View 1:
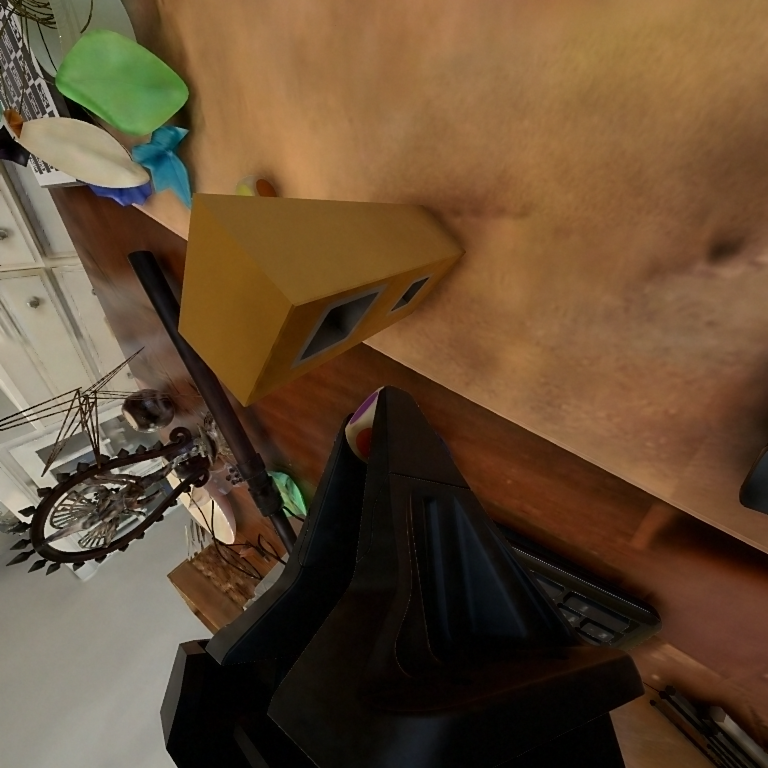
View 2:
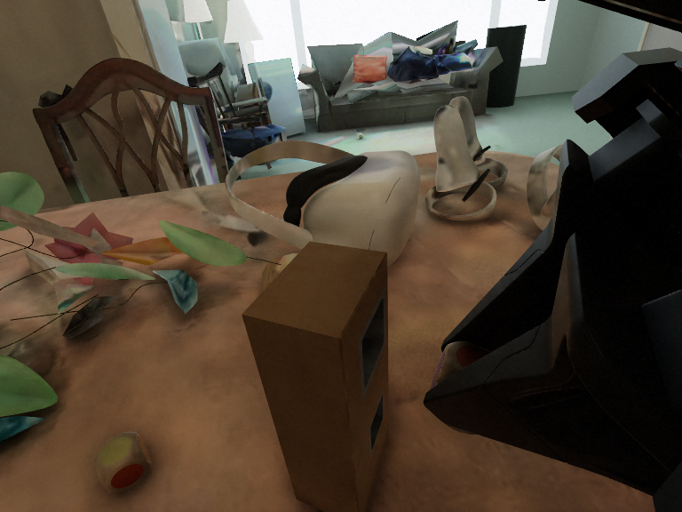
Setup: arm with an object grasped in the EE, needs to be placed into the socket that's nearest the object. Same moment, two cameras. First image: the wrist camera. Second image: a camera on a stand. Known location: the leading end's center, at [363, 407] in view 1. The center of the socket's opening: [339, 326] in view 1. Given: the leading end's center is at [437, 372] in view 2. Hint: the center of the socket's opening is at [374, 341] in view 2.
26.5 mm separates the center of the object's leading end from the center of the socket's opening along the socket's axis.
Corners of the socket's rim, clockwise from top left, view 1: [330, 309], [380, 290], [346, 337], [298, 361]
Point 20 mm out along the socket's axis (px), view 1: [378, 368]
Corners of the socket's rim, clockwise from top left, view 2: [383, 296], [384, 342], [364, 389], [361, 340]
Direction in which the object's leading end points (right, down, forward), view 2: [-0.90, -0.33, 0.28]
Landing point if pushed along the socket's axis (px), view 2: [363, 353]
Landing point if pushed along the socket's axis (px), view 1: [314, 352]

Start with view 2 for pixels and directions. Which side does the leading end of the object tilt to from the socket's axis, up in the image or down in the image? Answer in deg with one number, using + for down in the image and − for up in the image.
-10

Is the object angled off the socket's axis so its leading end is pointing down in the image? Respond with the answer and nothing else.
No

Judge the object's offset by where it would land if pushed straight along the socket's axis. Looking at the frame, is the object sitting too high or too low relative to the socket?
Too low

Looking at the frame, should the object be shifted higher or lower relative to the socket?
Higher

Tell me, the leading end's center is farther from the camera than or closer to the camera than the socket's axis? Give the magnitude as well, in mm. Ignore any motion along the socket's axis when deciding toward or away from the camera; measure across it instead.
Closer, 13 mm

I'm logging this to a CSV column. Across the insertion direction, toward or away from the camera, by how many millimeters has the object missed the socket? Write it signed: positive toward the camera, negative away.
13

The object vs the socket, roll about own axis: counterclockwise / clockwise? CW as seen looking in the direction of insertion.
Clockwise

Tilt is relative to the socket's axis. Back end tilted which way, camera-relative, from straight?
Away from the camera.

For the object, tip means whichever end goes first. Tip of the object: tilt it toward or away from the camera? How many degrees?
Away, 7°

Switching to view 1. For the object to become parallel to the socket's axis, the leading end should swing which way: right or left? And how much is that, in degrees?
Right, 7 degrees

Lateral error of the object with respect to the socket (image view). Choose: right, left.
Left
